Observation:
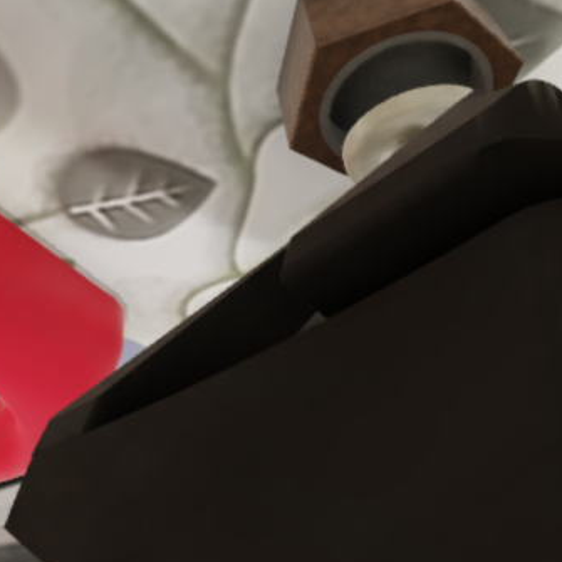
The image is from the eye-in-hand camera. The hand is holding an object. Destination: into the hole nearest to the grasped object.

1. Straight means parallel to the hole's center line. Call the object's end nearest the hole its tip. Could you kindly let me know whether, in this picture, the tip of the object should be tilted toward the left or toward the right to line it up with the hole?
The tip should be tilted toward the left.

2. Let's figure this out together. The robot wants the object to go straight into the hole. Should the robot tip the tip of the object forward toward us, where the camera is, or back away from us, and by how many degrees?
Back away from us, 8 degrees.

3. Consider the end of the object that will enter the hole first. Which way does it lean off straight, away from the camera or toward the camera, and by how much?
Toward the camera, 8°

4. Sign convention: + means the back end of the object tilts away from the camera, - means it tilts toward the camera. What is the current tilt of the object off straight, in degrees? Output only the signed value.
+8

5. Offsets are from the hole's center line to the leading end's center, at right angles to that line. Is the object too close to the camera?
No.

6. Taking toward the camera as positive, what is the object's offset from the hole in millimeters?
-3.5 mm

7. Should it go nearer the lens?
Yes
